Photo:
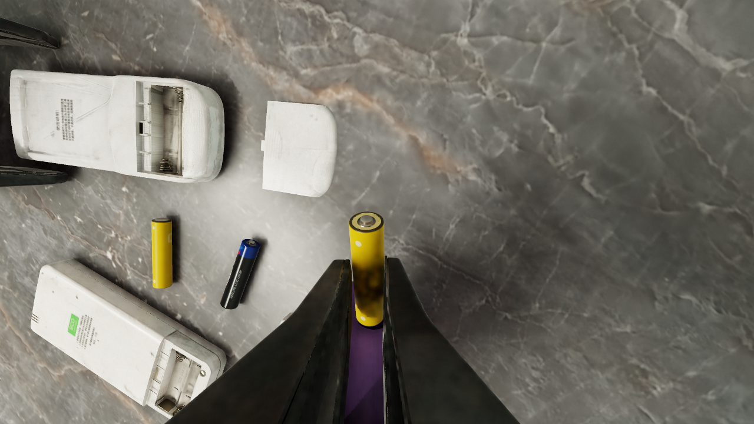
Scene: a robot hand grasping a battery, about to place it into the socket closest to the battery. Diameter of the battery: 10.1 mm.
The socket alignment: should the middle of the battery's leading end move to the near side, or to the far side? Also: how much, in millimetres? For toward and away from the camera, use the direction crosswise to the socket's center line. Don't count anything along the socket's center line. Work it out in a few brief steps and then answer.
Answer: Leading end at (370, 316), socket at (374, 311)
Gap along the axis ≈ 2.4 mm
Pushed straight in, it lands at (370, 320)
Its miss has a component of 8.5 px to the near side
Scale that way ≈ 2.32 px/mm
Offset = 8.5 / 2.32 = 3.7 mm
=> 3.7 mm to the far side

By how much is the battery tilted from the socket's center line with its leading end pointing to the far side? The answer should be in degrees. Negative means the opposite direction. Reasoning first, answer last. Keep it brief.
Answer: If it were straight, the battery would be seen about 36° from end-on
It's seen about 37° from end-on
Its back end leans 37 - 36 = 1° to the far side, so its leading end points to the near side
=> -1

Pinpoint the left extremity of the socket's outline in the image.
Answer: (354, 312)

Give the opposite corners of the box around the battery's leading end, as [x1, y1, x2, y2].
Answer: [356, 305, 384, 328]

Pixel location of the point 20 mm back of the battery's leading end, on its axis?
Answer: (368, 277)

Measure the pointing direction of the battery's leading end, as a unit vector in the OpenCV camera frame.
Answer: [0.01, 0.82, 0.57]

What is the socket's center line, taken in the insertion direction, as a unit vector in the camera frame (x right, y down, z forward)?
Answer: [0.01, 0.81, 0.59]

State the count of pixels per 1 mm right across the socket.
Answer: 2.7
